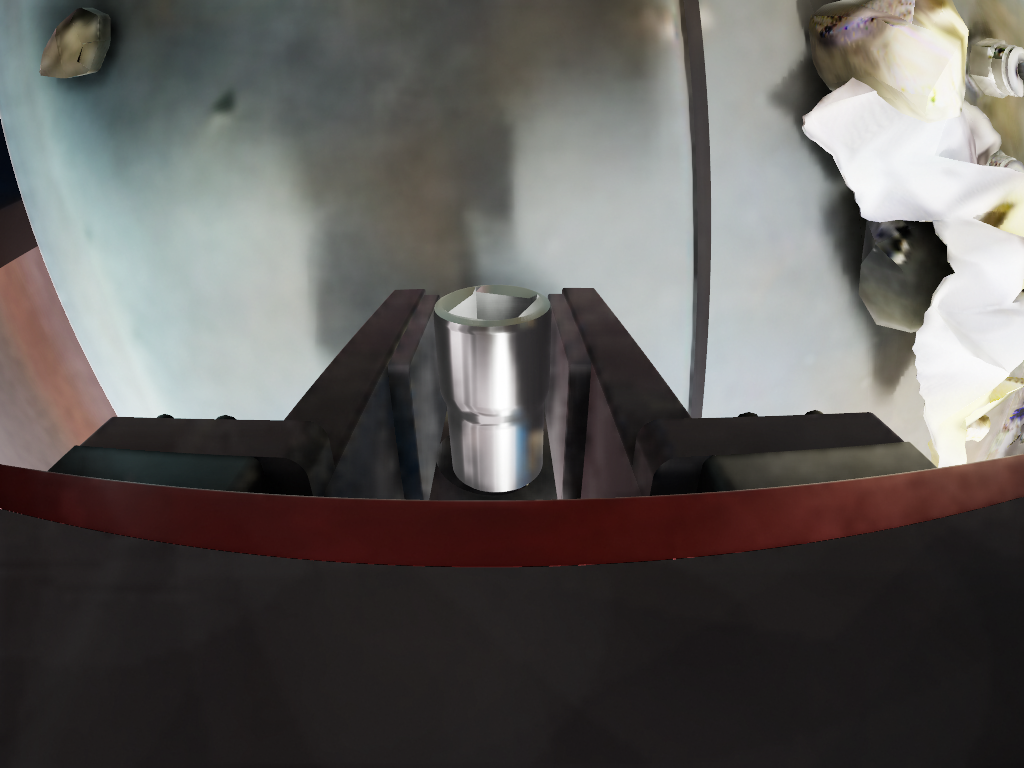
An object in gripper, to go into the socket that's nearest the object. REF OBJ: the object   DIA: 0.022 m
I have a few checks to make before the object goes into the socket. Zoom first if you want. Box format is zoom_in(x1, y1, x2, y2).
zoom_in(320, 230, 670, 580)
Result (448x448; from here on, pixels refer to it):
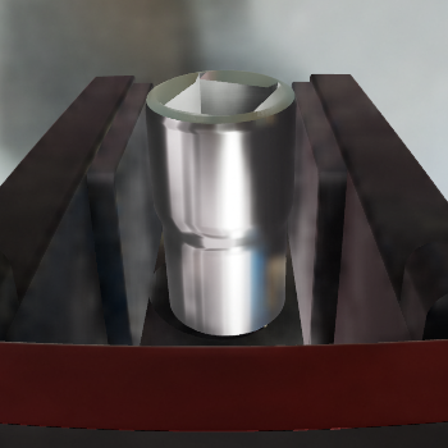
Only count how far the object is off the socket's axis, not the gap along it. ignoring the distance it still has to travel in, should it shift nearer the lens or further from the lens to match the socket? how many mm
further from the lens, 5.3 mm
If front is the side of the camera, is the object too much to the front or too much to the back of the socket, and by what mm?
Too much to the front, 5.3 mm.
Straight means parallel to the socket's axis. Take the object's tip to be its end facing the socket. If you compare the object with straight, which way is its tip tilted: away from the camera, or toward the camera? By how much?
Toward the camera, 3 degrees
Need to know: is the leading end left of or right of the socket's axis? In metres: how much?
Right, 0.0025 m
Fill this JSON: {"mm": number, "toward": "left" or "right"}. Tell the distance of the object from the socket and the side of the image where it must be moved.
{"mm": 2.5, "toward": "left"}
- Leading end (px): (227, 300)
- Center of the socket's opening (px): (214, 292)
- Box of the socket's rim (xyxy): [148, 251, 279, 339]
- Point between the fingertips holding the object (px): (223, 159)
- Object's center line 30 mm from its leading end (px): (221, 141)
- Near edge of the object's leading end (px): (222, 338)
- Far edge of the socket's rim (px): (220, 252)
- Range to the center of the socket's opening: 11.9 cm
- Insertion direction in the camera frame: [-0.13, 0.83, 0.54]
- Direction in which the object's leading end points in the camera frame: [0.01, 0.87, 0.49]
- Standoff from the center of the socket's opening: 0.0032 m
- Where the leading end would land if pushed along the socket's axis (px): (225, 314)
